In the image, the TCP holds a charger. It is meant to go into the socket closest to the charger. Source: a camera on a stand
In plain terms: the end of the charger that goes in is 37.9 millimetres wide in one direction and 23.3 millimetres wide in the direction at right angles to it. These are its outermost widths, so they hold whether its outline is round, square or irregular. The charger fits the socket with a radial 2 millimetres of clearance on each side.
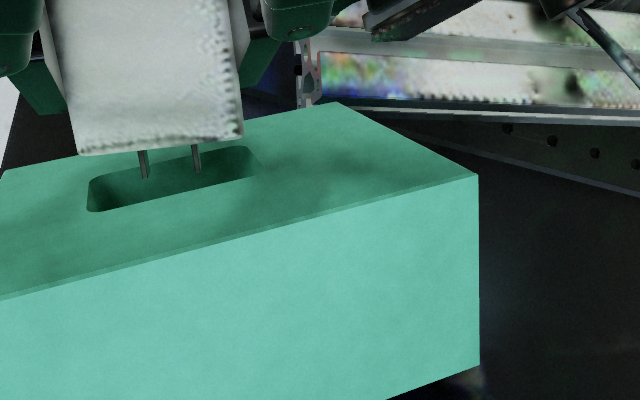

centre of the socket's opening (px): (174, 174)
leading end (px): (172, 172)
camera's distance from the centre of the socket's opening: 14.5 cm
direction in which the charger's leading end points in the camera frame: [0.07, 0.94, 0.34]
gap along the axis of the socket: 0.8 mm
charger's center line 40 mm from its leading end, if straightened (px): (131, 4)
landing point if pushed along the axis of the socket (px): (173, 175)
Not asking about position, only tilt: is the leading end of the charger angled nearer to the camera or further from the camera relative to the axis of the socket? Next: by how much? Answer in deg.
nearer, 2.8°
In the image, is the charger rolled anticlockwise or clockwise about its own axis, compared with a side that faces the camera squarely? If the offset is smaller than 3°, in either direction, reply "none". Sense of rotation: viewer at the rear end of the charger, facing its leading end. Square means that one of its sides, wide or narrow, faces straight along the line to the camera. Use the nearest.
clockwise
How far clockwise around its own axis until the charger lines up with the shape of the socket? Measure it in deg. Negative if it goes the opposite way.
-9.6
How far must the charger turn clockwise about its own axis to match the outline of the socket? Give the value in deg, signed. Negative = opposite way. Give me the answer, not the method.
-9.6
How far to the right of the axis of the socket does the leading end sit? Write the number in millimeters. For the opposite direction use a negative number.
-0.4
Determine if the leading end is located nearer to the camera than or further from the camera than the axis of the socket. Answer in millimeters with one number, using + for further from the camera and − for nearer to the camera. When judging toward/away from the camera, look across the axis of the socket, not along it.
-0.4
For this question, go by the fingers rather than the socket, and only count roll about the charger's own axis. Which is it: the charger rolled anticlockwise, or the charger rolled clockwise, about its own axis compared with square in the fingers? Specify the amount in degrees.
clockwise, 9.8°
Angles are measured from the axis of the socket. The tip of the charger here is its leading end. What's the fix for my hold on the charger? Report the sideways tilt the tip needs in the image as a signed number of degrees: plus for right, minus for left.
3.7°
